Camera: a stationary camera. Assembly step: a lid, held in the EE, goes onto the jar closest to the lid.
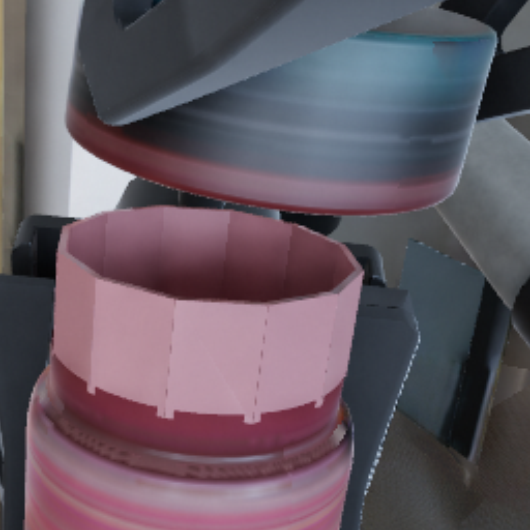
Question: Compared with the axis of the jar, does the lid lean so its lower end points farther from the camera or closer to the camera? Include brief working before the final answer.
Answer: If it were straight, the lid would be seen about 79° from end-on
It's seen about 75° from end-on
Its rear end leans 79 - 75 = 4° closer to the camera, so its lower end points farther from the camera
Final answer: Farther

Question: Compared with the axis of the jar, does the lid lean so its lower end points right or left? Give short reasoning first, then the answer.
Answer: Lower end at [255, 150]
10 mm back along its center line: [266, 91]
If it were straight, that would be at [262, 90]
The difference has a component of 4.1 px right
At about 6.15 px/mm, that's 4.1 / 6.15 = 0.7 mm
Its rear end leans asin(0.7 / 10) = 4° that way, so its lower end points left
Final answer: Left

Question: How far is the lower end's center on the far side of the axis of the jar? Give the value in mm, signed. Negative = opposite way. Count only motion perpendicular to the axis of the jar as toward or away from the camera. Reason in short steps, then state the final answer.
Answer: Lower end at [255, 150], jar at [206, 246]
Gap along the axis ≈ 22.1 mm
Pushed straight on, it lands at [239, 273]
Its miss has a component of 23.3 px closer to the camera
Scale that way ≈ 1.68 px/mm
Offset = 23.3 / 1.68 = 13.9 mm
Final answer: -13.9

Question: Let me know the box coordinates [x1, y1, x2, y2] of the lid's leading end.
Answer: [64, 99, 453, 220]

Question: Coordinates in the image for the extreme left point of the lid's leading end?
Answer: [67, 118]

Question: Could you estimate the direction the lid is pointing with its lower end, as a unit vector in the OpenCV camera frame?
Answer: [-0.13, 0.90, 0.41]

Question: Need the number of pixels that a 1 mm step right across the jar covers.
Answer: 5.2

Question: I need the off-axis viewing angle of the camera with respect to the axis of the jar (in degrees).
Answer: 73 degrees

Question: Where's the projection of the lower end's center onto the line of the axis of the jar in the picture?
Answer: [219, 131]

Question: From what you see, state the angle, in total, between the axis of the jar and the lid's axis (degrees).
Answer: 5 degrees

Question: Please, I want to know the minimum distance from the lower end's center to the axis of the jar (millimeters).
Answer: 15.4 mm
